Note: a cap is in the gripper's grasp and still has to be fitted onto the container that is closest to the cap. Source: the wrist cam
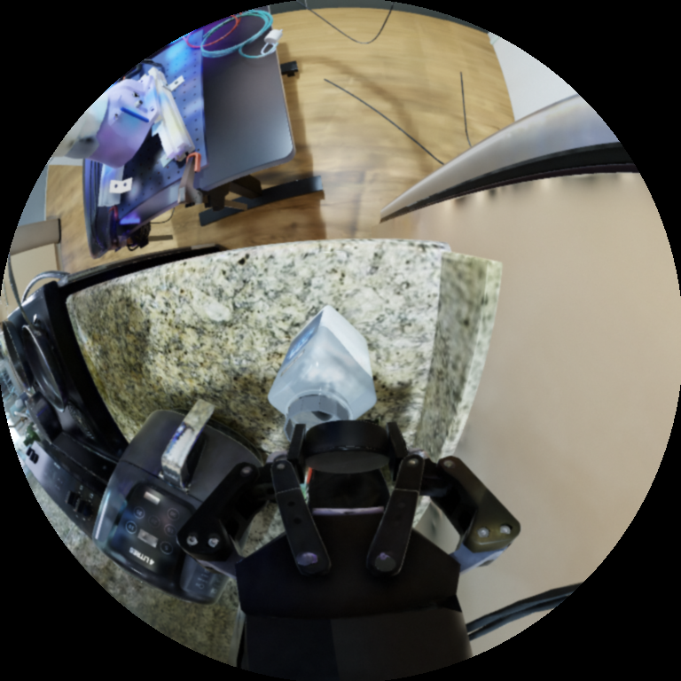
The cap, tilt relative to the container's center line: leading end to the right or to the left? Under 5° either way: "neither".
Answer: neither

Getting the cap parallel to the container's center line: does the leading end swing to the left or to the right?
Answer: right

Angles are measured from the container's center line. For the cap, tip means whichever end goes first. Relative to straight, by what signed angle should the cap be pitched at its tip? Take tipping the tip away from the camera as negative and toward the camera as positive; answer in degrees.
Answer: -19°

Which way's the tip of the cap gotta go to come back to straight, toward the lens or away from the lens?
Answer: Away

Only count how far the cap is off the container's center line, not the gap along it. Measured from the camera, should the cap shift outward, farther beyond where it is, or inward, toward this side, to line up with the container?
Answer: Outward

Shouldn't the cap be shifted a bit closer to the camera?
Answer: No

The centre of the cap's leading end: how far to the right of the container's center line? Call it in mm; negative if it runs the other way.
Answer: +21

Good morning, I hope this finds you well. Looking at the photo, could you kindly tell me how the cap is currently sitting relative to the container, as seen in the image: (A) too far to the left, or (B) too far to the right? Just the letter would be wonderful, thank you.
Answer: B
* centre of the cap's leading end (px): (346, 437)
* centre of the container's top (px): (316, 433)
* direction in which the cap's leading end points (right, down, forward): [0.00, -0.70, 0.72]
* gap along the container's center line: 12 mm
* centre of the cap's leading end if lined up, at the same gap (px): (314, 446)
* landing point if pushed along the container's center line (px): (346, 424)
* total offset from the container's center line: 24 mm
